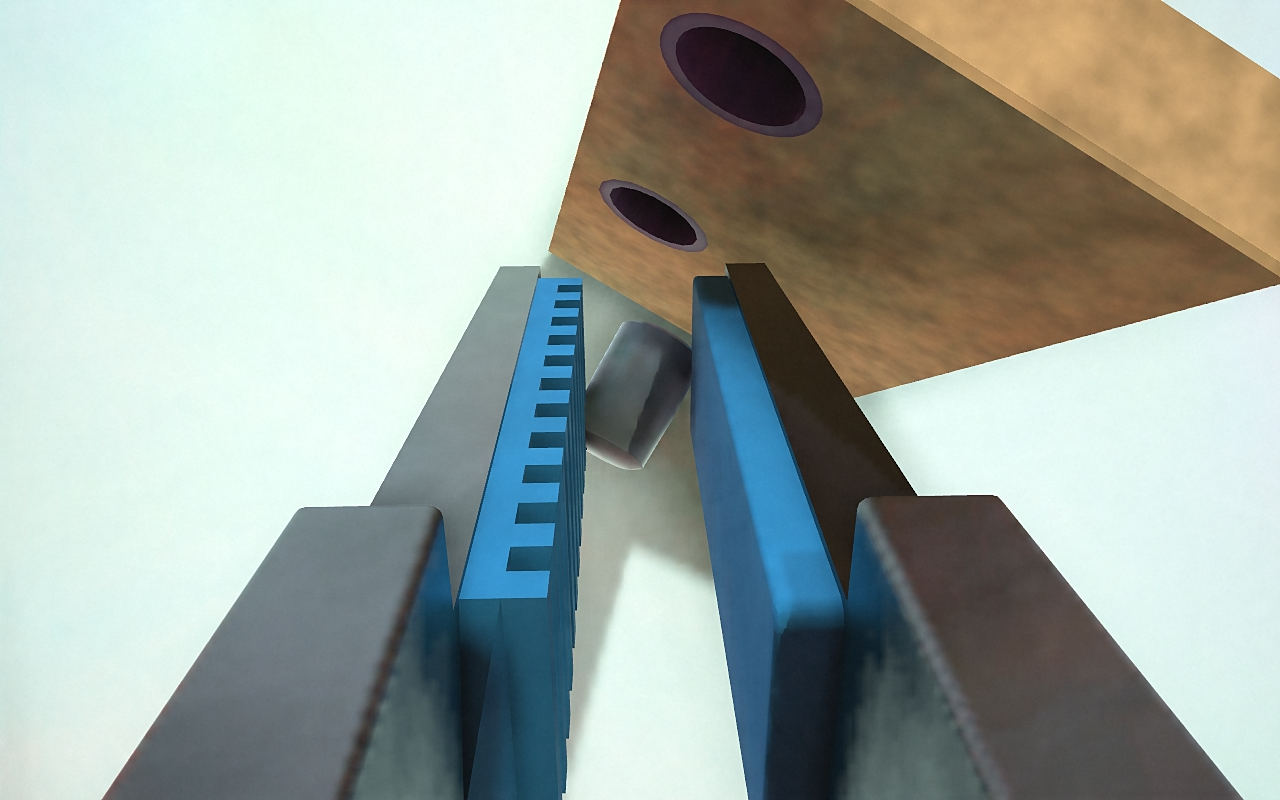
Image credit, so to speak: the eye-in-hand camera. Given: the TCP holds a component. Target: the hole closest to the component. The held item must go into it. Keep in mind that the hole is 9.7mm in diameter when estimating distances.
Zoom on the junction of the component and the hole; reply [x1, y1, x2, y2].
[530, 150, 930, 550]
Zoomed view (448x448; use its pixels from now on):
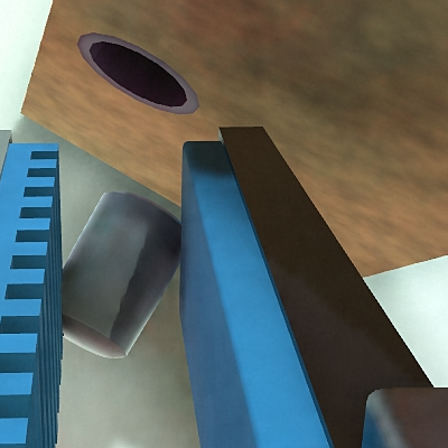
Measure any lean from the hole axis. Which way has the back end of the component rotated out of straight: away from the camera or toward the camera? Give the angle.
Toward the camera, 4°
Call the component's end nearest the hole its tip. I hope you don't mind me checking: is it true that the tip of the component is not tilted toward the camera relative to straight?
Yes
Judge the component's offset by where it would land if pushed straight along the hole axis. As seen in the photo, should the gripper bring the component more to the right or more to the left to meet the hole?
It should bring it more to the left.
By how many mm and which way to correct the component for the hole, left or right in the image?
6.7 mm left
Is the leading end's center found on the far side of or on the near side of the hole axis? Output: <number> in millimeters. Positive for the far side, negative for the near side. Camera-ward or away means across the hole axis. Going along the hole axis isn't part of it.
-2.7
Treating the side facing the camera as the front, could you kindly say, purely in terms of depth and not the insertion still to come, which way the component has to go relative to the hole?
Toward the back
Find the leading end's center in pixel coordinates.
[149, 213]
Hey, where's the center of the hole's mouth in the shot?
[137, 75]
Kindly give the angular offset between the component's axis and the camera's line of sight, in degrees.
72°
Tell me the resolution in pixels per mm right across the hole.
11.3
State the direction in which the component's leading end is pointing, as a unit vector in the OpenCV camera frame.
[0.46, -0.85, 0.24]
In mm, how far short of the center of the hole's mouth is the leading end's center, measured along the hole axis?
11.2 mm
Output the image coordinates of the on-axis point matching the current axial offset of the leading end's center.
[77, 181]
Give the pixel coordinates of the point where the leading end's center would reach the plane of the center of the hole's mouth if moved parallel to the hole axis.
[209, 103]
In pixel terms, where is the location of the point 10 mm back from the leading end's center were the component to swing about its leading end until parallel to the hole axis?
[92, 316]
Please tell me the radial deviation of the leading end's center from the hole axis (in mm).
7.3 mm
